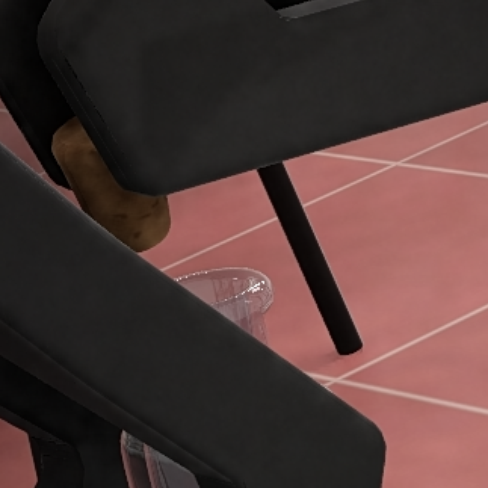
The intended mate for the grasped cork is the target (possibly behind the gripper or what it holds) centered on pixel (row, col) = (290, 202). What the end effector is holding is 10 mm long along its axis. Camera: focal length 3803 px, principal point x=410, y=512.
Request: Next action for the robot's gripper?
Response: Swing the grasped cork's rear end 10° further from the camera, pivoting on its lower end. Move the grasped cork 3.8 mm to the right and 3.9 mm further from the camera. Then slide it straight in.
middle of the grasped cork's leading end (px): x=137, y=241
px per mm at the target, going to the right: 13.5
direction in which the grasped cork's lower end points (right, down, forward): [0.21, 0.83, 0.51]
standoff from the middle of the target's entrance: 5.9 mm
